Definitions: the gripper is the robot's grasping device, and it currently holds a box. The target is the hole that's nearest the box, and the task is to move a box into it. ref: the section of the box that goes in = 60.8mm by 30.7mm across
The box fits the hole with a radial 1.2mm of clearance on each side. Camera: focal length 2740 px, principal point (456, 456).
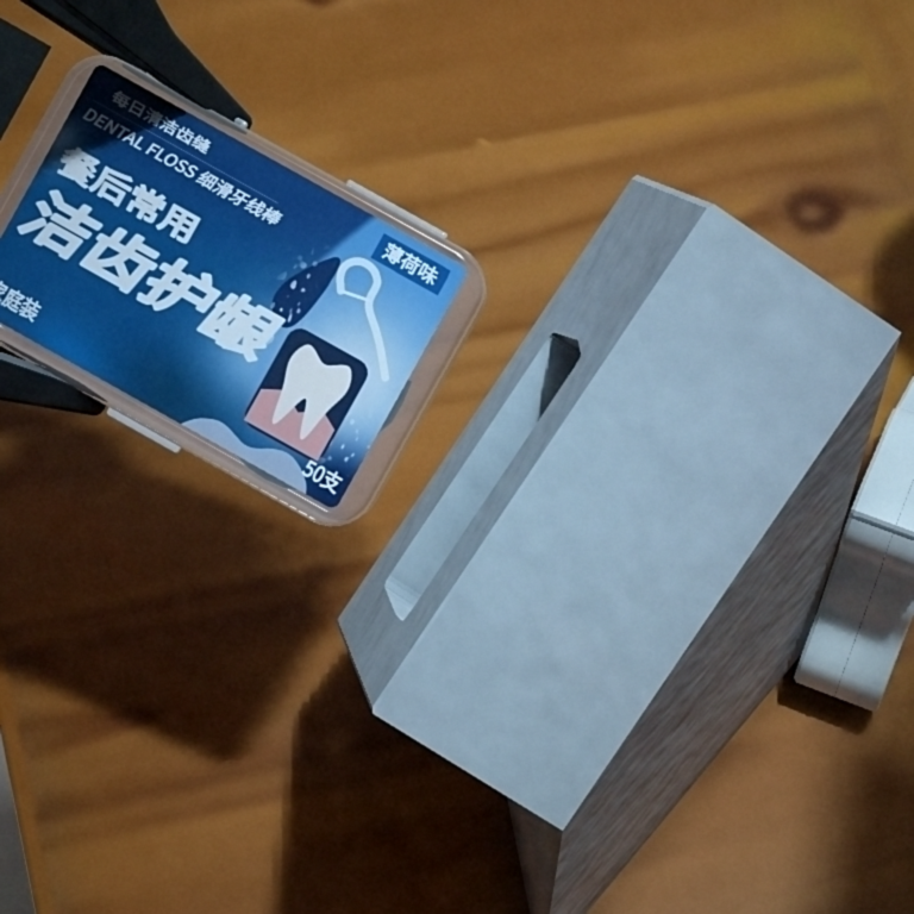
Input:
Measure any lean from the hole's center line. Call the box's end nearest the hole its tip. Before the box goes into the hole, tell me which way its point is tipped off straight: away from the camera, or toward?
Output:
Toward
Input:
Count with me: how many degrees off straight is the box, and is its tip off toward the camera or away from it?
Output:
14 degrees, toward the camera.
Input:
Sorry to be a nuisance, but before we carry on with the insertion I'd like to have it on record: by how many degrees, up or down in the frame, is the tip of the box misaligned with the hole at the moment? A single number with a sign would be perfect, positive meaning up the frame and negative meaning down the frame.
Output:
+4°
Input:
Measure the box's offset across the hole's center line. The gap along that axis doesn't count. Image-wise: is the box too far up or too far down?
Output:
Too far up
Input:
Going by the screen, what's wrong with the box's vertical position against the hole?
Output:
It's high
